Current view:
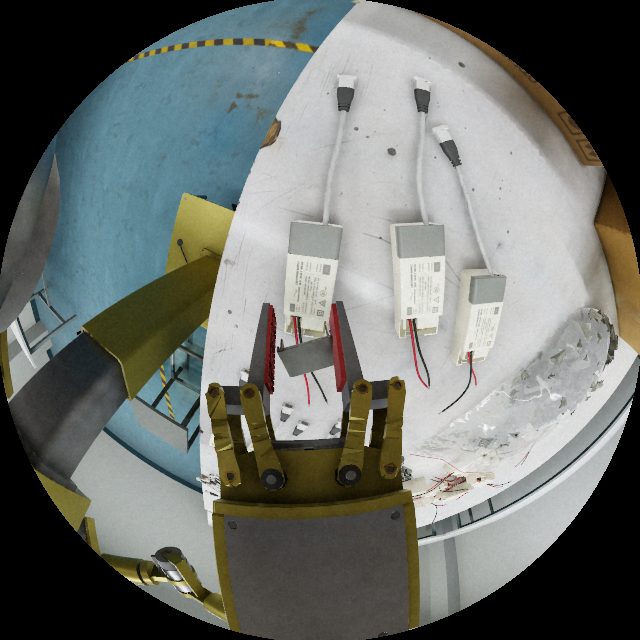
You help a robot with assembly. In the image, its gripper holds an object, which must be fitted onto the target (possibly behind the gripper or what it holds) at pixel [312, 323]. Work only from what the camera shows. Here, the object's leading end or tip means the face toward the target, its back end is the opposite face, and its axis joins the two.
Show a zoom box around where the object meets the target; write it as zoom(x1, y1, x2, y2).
zoom(260, 280, 360, 380)
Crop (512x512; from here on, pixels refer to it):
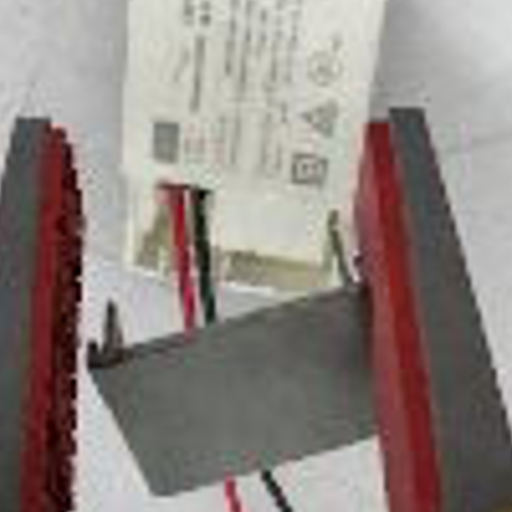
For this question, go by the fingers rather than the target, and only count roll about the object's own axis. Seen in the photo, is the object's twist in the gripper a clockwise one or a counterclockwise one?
It's a counterclockwise twist.
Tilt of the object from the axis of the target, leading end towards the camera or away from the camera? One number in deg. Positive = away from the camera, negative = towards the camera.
3.8
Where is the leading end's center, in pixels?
[244, 326]
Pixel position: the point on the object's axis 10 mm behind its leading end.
[247, 364]
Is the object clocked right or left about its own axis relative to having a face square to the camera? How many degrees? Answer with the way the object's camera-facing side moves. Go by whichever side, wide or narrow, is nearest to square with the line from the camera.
16.2° left
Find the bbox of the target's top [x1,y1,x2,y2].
[209, 183, 331, 265]
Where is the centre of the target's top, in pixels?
[269, 224]
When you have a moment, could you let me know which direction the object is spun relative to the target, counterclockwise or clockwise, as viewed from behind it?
Counterclockwise
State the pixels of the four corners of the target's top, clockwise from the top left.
[214, 183], [331, 200], [322, 265], [209, 248]
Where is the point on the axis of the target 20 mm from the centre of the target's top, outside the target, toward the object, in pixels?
[253, 287]
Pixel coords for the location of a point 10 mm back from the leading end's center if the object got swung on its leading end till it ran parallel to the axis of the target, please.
[234, 366]
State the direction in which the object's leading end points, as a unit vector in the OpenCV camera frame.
[-0.08, -0.45, 0.89]
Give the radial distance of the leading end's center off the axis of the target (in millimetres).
0.2
